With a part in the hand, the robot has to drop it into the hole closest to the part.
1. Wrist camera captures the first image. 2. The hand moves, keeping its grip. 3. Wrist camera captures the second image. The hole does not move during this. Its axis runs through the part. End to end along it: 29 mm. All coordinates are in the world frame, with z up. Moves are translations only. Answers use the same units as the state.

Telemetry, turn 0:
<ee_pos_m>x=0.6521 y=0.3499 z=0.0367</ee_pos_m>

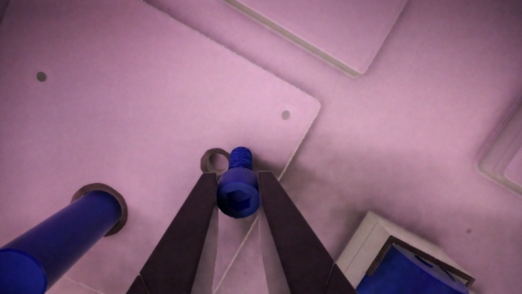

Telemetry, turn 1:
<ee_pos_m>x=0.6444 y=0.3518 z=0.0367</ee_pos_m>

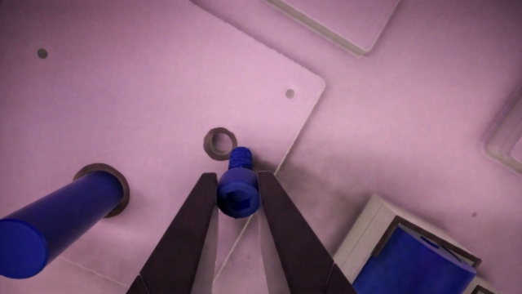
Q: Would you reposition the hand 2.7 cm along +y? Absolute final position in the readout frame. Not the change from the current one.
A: x=0.6444 y=0.3788 z=0.0367
